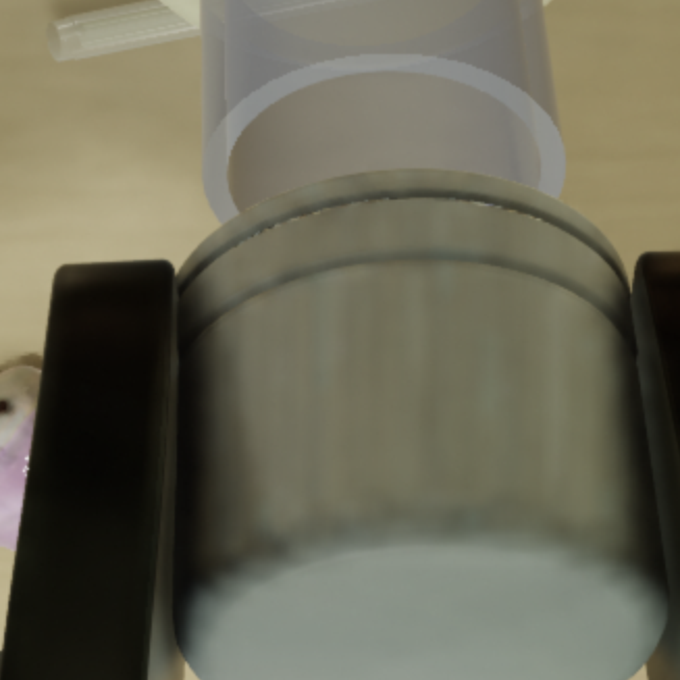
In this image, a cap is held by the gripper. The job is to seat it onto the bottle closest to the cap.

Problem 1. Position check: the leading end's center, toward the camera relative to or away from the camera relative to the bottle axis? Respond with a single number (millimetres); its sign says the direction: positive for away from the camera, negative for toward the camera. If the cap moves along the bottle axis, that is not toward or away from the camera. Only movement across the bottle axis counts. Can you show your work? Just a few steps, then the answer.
Leading end at [396, 310], bottle at [386, 178]
Gap along the axis ≈ 6.5 mm
Pushed straight on, it lands at [392, 233]
Its miss has a component of 54.7 px away from the camera
Scale that way ≈ 8.88 px/mm
Offset = 54.7 / 8.88 = 6.2 mm
Final answer: 6.2
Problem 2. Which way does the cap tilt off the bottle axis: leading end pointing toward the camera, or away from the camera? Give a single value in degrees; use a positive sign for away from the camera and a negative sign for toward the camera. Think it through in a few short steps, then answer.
Leading end at [396, 310]
20 mm back along its center line: [411, 586]
If it were straight, that would be at [412, 588]
The difference has a component of 1.7 px toward the camera
At about 7.57 px/mm, that's 1.7 / 7.57 = 0.2 mm
Its back end leans asin(0.2 / 20) = 1° that way, so its leading end points away from the camera
Final answer: 1
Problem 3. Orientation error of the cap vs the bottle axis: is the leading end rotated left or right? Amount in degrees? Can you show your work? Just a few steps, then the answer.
Leading end at [396, 310]
20 mm back along its center line: [411, 586]
If it were straight, that would be at [412, 588]
The difference has a component of 1.3 px left
At about 16.68 px/mm, that's 1.3 / 16.68 = 0.1 mm
Its back end leans asin(0.1 / 20) = 0° that way
Final answer: 0°
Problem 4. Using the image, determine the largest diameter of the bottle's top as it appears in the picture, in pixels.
364
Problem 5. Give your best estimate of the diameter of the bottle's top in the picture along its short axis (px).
229
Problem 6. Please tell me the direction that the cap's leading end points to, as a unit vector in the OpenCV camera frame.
[-0.04, -0.72, 0.70]
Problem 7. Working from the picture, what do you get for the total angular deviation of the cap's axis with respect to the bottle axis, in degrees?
1
